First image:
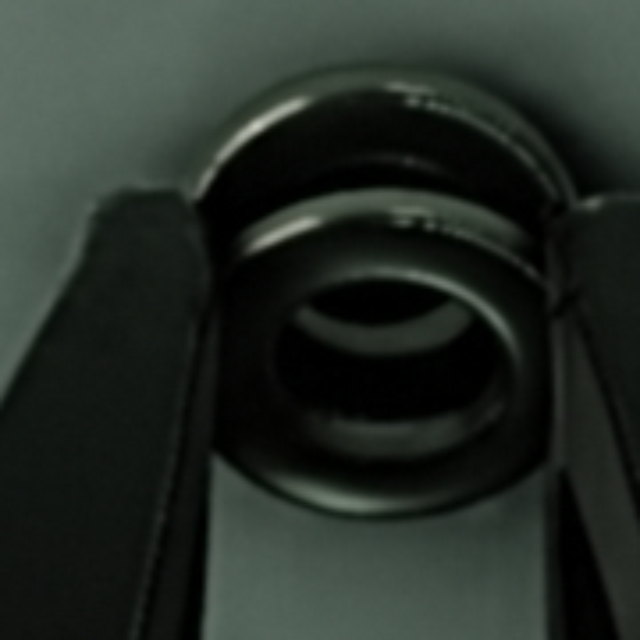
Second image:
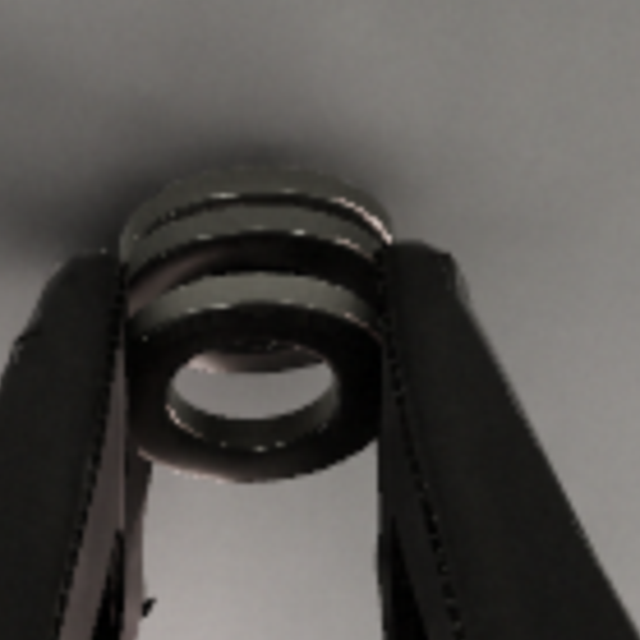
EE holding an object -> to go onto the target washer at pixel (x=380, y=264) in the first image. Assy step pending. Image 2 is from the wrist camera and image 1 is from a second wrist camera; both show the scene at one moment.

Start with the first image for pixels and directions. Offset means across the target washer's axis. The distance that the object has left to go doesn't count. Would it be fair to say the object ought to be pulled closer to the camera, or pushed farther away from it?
pulled

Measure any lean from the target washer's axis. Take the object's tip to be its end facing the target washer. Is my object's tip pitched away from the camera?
No.

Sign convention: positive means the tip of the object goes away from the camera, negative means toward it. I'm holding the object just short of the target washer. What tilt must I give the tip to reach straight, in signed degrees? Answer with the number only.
7
